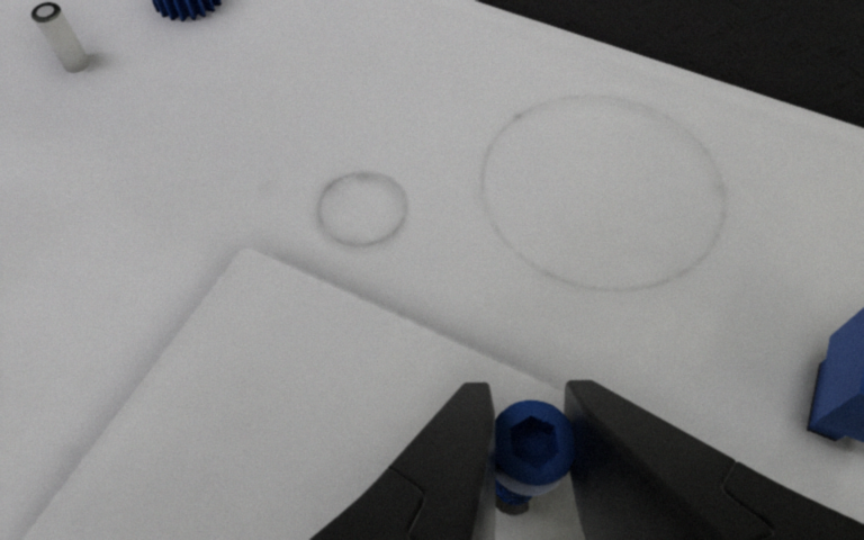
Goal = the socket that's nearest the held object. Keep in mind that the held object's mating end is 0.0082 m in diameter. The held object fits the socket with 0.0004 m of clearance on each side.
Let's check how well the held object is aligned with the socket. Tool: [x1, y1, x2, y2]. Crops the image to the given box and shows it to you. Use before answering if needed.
[430, 410, 550, 530]
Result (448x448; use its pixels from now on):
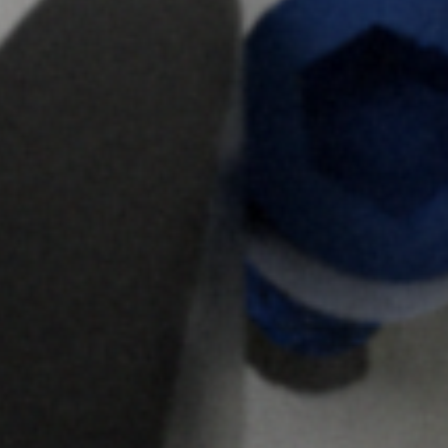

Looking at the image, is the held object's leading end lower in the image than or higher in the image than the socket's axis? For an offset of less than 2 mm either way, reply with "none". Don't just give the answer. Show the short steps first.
Bottom at [313, 269], socket at [310, 297]
Gap along the axis ≈ 2.8 mm
Pushed straight in, it lands at [308, 282]
Its miss has a component of 14.6 px up in the image
Scale that way ≈ 20.58 px/mm
Offset = 14.6 / 20.58 = 0.7 mm
=> none

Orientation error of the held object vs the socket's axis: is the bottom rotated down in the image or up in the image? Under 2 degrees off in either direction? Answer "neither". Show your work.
Bottom at [313, 269]
20 mm back along its center line: [364, 166]
If it were straight, that would be at [357, 158]
The difference has a component of 7.8 px down in the image
At about 23.74 px/mm, that's 7.8 / 23.74 = 0.3 mm
Its top leans asin(0.3 / 20) = 1° that way, so its bottom points up in the image
=> neither

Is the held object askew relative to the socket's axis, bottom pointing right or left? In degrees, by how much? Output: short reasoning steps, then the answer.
Bottom at [313, 269]
20 mm back along its center line: [364, 166]
If it were straight, that would be at [357, 158]
The difference has a component of 6.7 px right
At about 23.75 px/mm, that's 6.7 / 23.75 = 0.3 mm
Its top leans asin(0.3 / 20) = 1° that way, so its bottom points left
=> 1 degree left

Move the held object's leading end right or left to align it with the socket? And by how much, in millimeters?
0.0 mm

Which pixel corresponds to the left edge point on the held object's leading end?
[229, 269]

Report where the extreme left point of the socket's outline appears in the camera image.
[219, 297]

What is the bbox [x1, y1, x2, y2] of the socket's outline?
[219, 206, 401, 390]

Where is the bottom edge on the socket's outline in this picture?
[315, 392]

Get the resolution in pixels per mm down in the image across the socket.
20.6

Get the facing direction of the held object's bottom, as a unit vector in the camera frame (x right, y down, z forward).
[0.00, 0.48, 0.87]

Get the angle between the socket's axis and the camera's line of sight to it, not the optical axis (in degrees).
14

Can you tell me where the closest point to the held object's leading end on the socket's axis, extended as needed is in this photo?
[315, 284]
